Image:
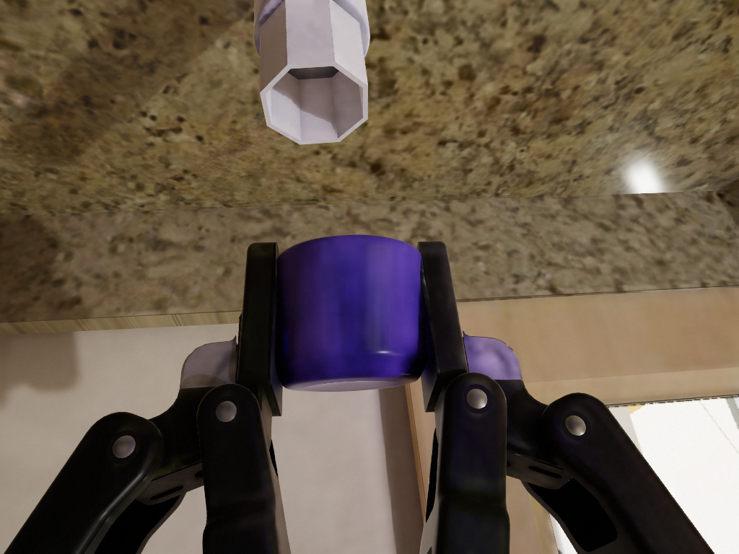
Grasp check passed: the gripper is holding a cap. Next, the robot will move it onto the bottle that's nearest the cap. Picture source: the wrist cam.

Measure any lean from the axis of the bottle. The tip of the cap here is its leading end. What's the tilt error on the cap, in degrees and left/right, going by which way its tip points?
2° right

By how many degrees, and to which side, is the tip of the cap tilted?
2° to the right

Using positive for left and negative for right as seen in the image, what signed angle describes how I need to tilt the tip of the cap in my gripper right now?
2°

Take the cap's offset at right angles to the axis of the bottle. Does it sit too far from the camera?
Yes.

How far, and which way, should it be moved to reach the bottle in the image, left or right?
5 mm left

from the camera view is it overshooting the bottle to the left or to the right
to the right

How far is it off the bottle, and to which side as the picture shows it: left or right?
5 mm to the right

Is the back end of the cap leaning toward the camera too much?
No
